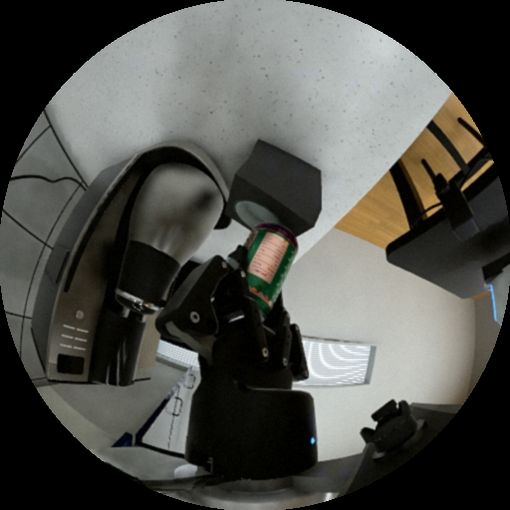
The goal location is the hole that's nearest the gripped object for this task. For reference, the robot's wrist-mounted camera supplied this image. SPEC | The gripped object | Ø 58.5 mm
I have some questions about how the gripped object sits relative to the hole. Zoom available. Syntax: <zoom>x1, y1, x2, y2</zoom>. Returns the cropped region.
<zoom>240, 150, 410, 320</zoom>
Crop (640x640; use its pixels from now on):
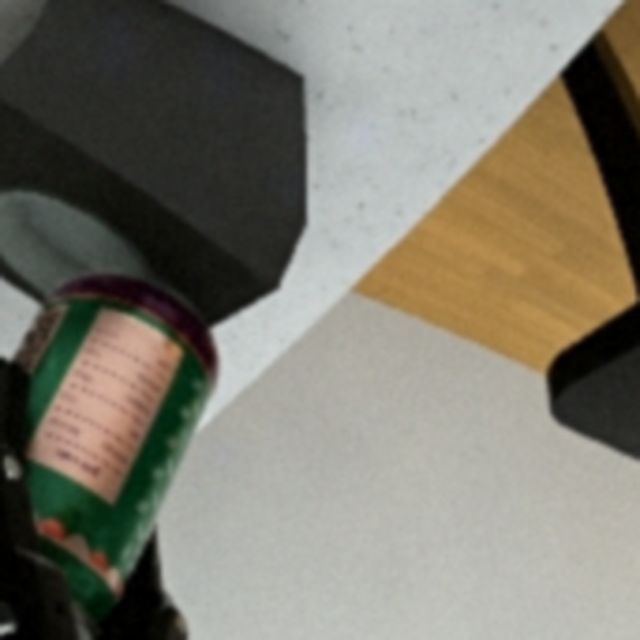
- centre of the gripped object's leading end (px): (136, 331)
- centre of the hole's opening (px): (64, 259)
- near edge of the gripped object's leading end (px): (170, 283)
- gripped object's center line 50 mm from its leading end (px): (69, 462)
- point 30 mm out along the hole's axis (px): (16, 334)
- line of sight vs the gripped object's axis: 52 deg
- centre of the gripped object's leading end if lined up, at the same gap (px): (49, 284)
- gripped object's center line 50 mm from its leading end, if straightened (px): (56, 470)

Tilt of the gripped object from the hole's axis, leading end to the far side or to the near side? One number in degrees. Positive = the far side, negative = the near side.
+14

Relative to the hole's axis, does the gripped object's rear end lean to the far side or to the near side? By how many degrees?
near side, 14 deg

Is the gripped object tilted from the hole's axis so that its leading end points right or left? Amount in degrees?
left, 1 deg

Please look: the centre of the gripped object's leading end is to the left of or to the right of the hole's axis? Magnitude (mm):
right, 30.7 mm

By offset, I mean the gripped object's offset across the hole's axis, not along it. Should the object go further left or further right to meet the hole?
left
